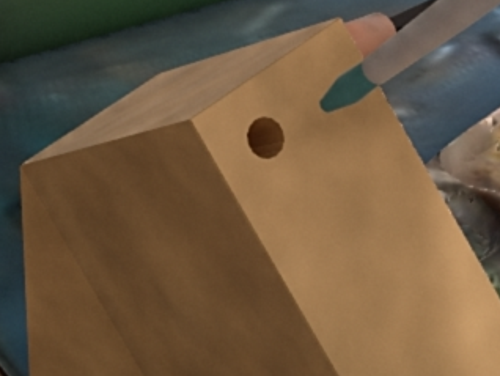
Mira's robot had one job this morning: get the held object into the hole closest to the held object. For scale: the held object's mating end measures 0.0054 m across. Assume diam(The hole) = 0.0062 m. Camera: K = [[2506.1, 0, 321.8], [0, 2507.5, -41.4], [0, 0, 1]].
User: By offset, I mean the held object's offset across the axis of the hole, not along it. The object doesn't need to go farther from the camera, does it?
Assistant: No, it doesn't.

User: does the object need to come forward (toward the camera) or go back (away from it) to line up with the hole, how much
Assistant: forward, 4.2 mm

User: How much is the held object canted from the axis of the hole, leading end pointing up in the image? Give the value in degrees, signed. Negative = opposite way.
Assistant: -16

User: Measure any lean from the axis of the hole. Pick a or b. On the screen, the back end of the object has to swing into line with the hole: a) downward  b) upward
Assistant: a

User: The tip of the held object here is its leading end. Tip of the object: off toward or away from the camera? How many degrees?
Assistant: Toward, 13°

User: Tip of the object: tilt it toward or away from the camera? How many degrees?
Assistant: Away, 13°

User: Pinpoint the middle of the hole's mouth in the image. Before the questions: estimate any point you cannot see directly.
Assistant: [265, 137]

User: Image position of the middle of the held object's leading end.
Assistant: [323, 106]

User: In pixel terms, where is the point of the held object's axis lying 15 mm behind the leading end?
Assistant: [387, 61]

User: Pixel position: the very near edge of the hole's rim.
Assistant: [247, 142]

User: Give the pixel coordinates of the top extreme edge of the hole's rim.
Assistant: [260, 117]

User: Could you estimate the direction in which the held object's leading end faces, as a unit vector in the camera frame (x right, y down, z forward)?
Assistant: [-0.58, 0.46, 0.67]

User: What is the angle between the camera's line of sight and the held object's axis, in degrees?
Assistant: 46

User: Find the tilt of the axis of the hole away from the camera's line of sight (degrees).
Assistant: 29

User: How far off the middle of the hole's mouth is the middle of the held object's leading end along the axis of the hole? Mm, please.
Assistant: 11.3 mm

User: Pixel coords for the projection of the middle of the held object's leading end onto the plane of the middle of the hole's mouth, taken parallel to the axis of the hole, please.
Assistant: [286, 116]

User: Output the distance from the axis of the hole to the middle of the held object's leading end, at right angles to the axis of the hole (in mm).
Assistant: 4.8
